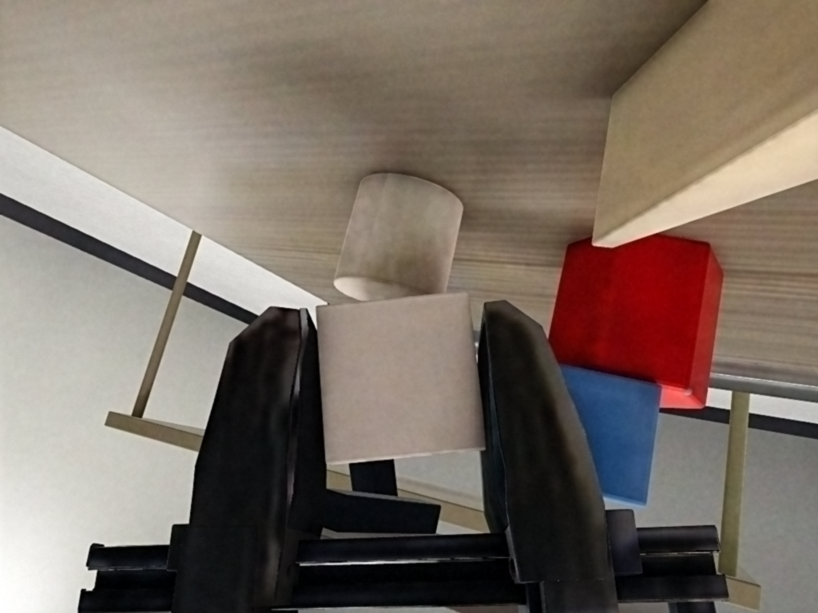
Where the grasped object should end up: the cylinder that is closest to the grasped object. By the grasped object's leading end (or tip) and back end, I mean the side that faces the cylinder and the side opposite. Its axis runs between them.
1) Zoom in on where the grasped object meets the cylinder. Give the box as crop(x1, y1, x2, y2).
crop(200, 130, 570, 500)
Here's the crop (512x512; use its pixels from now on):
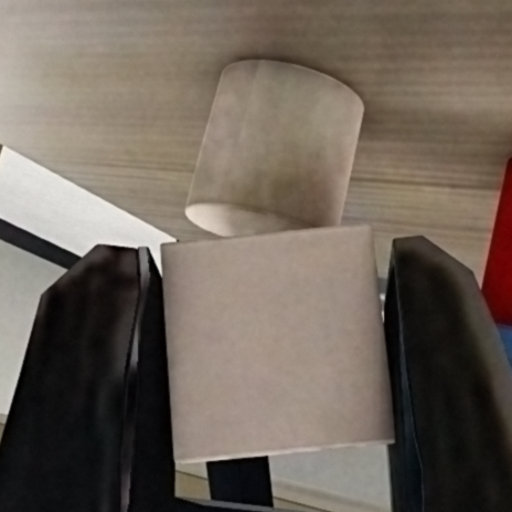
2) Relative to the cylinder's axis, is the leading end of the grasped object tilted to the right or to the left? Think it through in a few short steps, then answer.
Leading end at [275, 275]
20 mm back along its center line: [286, 394]
If it were straight, that would be at [247, 392]
The difference has a component of 38.6 px to the right
At about 6.09 px/mm, that's 38.6 / 6.09 = 6.3 mm
Its back end leans asin(6.3 / 20) = 18° that way, so its leading end points to the left
Answer: Left
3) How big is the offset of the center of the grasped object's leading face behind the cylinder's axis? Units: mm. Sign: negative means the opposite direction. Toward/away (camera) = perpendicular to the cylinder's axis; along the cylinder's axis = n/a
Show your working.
Leading end at [275, 275], cylinder at [259, 231]
Gap along the axis ≈ 11.6 mm
Pushed straight on, it lands at [291, 211]
Its miss has a component of 27.7 px toward the viewer
Scale that way ≈ 1.35 px/mm
Offset = 27.7 / 1.35 = 20.5 mm
Answer: -20.5
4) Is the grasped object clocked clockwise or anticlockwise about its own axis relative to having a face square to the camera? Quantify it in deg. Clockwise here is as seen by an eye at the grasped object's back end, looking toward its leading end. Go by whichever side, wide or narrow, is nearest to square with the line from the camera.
1 degree anticlockwise
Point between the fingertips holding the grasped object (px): [275, 277]
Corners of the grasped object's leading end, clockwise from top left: [158, 242], [372, 221], [352, 296], [211, 310]
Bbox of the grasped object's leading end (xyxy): [158, 221, 372, 310]
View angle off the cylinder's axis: 77 degrees
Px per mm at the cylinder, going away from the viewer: 1.2
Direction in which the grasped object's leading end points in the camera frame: [-0.09, -0.97, 0.22]
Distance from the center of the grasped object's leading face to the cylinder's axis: 21.1 mm
